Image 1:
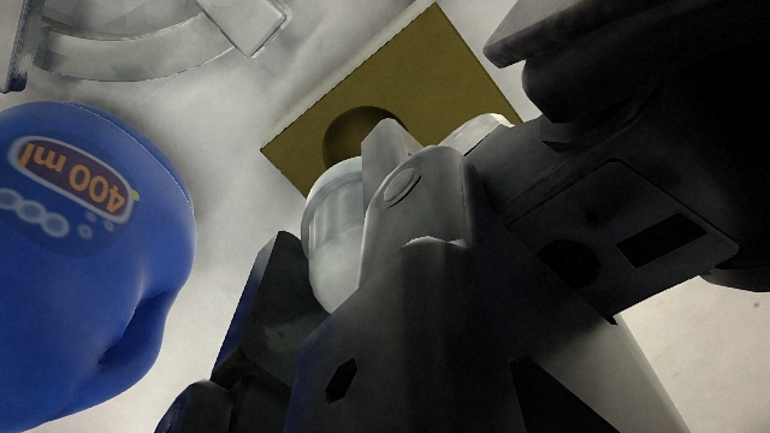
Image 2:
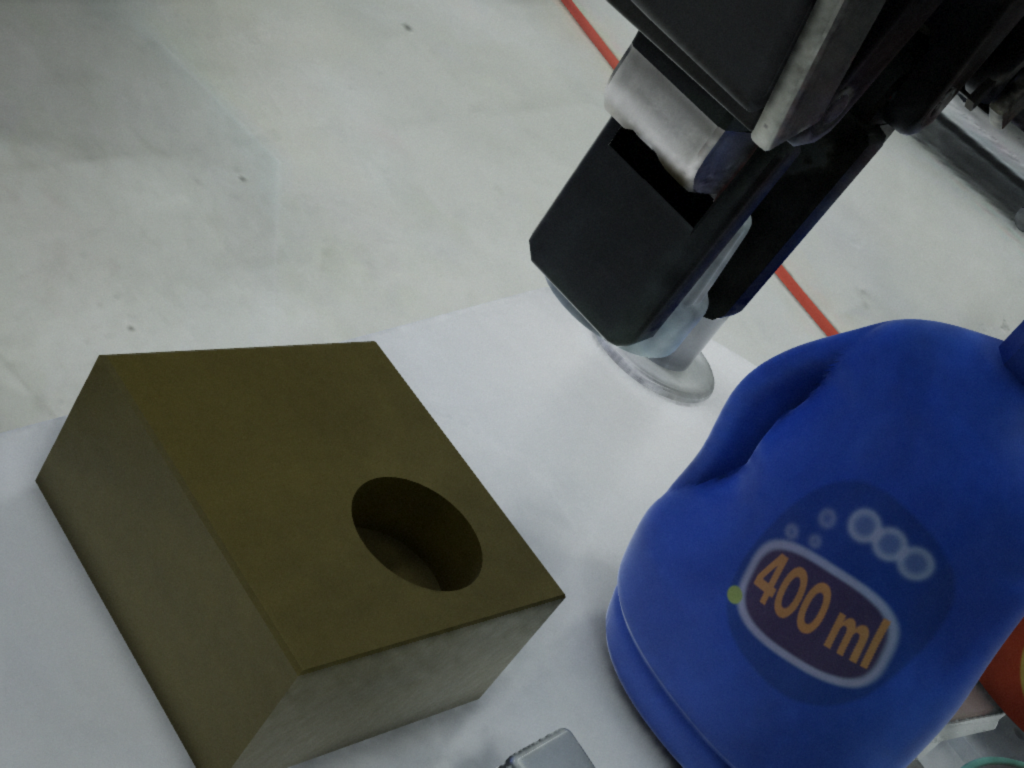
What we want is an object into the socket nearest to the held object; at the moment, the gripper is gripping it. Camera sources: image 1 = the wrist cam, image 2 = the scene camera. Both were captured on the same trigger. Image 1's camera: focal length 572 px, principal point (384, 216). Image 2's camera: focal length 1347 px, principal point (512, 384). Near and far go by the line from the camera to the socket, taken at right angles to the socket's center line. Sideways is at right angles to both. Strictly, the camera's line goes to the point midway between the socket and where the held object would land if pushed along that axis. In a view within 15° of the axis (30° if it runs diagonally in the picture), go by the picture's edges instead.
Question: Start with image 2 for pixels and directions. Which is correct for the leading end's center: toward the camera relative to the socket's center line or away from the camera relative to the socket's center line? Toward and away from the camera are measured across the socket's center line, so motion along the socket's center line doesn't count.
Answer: toward
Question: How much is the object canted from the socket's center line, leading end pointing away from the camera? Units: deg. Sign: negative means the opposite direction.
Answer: 1
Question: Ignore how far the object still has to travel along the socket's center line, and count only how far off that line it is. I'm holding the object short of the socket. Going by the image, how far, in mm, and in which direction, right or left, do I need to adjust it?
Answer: 2.6 mm, left
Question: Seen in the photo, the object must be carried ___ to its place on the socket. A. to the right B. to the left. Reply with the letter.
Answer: B
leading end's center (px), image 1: (369, 216)
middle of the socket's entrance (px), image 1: (367, 150)
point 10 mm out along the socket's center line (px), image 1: (367, 161)
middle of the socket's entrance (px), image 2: (418, 532)
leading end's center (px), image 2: (609, 302)
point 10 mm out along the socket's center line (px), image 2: (446, 494)
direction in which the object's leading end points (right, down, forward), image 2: [-0.51, 0.70, 0.50]
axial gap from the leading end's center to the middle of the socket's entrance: 60.0 mm
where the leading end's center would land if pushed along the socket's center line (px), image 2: (418, 556)
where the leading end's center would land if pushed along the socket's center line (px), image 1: (365, 130)
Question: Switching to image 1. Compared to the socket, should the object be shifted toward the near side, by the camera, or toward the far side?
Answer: Toward the far side, 6.0 mm.
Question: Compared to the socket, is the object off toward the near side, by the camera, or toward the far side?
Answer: Toward the near side, 6.0 mm.
